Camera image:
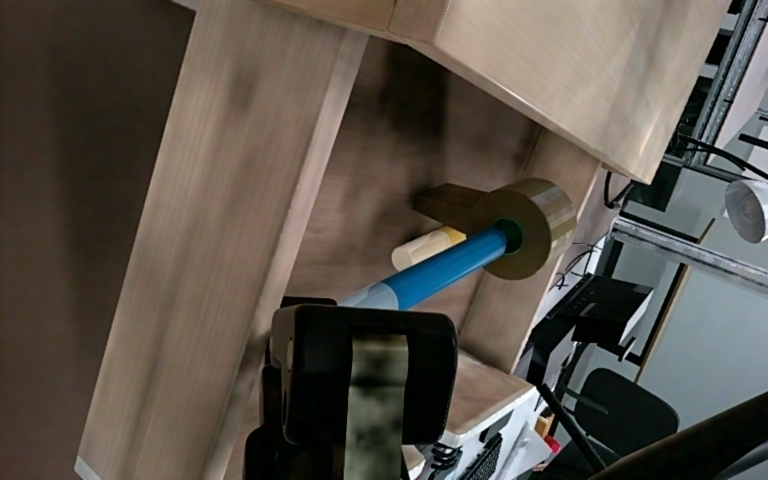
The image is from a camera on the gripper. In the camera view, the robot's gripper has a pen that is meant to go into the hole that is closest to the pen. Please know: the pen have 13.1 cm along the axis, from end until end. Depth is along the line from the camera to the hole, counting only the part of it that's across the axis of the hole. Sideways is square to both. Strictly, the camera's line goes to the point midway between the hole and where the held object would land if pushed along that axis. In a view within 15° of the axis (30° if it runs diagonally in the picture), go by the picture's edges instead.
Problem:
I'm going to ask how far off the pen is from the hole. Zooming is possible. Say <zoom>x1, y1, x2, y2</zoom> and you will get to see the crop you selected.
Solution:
<zoom>400, 180, 540, 320</zoom>
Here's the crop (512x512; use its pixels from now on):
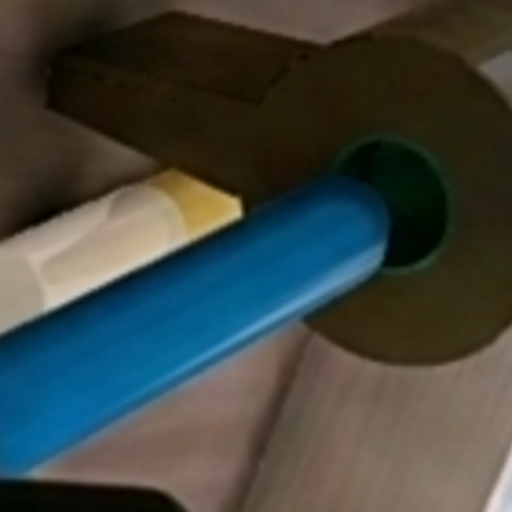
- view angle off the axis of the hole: 29 degrees
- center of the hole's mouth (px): [387, 204]
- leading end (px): [350, 222]

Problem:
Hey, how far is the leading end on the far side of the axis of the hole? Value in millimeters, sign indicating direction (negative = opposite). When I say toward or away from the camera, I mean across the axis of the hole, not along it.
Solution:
5

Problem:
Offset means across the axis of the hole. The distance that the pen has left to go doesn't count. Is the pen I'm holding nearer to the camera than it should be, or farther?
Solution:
It's farther than it should be.
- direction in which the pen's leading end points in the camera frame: [0.61, -0.25, 0.75]
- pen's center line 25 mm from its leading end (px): [257, 271]
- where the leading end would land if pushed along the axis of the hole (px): [359, 216]
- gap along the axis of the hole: 3 mm

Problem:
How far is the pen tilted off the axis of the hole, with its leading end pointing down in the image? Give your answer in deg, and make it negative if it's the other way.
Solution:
1
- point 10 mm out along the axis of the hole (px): [354, 223]
